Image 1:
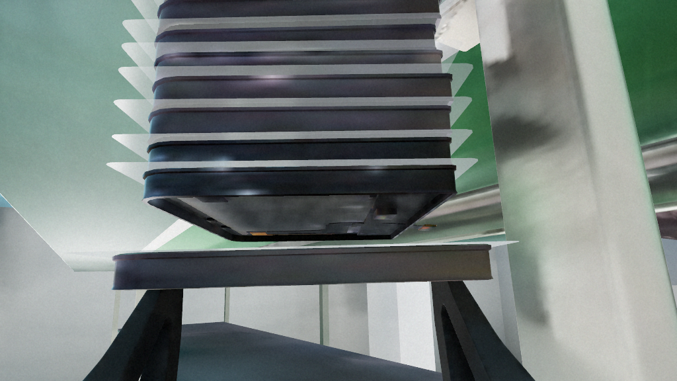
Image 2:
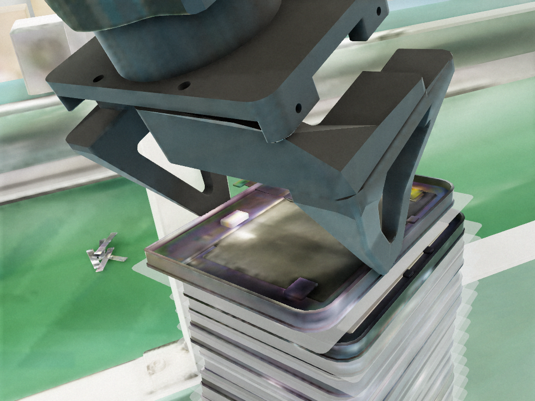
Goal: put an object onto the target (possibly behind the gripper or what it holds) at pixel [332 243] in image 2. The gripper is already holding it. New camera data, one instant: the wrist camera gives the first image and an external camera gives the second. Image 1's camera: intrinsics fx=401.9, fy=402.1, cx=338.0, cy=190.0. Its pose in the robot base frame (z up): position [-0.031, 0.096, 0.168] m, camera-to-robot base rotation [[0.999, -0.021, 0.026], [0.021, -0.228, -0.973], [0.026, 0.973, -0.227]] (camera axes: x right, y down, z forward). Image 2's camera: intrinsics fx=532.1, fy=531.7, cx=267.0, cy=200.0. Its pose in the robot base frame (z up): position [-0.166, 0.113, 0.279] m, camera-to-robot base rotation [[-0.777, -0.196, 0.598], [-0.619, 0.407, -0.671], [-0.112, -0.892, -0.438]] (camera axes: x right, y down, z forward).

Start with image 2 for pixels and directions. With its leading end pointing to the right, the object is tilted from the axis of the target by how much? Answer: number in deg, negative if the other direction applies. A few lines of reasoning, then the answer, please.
Leading end at [311, 230]
10 mm back along its center line: [309, 210]
If it were straight, that would be at [309, 210]
The difference has a component of 0.1 px to the right
At about 2.24 px/mm, that's 0.1 / 2.24 = 0.0 mm
Its rear end leans asin(0.0 / 10) = 0° that way
=> 0

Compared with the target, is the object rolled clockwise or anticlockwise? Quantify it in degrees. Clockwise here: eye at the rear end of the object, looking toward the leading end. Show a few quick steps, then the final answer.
Across its leading end, its midline runs from [231, 207] to [415, 259]
Matched to the target, that would run from [230, 207] to [415, 258]
So it's rolled about 1° clockwise
=> 1° clockwise

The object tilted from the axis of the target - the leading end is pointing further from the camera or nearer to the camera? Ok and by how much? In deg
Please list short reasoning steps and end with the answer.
If it were straight, the object would be seen about 60° from end-on
It's seen about 61° from end-on
Its rear end leans 61 - 60 = 1° further from the camera, so its leading end points nearer to the camera
=> 1° nearer

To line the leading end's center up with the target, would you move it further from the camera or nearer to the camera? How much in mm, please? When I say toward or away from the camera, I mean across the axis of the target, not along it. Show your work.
Image 2: leading end at [311, 230], target at [332, 243]
Image 1: leading end at [308, 260], target at [307, 226]
Let g be the gap along the axis, d the offset away from image 2's camera, and s the offset to the right in image 2
s ≈ -9.4 mm
In image 2 it looks 6.8 mm out along the axis: 0.85 g + 0.52 d + 0.01 s = 6.8
In image 1 it looks 0.3 mm across the axis (right is positive): 0.62 d - 0.78 s = 0.3
Solving: g = 15.0 mm, d = -11.3 mm
=> 11.3 mm further
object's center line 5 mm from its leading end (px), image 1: [308, 273]
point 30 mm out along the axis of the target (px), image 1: [308, 300]
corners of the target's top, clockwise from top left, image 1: [125, 198], [461, 191], [393, 239], [232, 243]
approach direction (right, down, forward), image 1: [-0.03, -0.97, 0.23]
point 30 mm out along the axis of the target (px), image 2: [328, 188]
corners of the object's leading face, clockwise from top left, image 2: [129, 268], [305, 163], [475, 195], [323, 356]
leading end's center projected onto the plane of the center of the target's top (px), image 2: [313, 257]
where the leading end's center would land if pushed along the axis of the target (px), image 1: [308, 220]
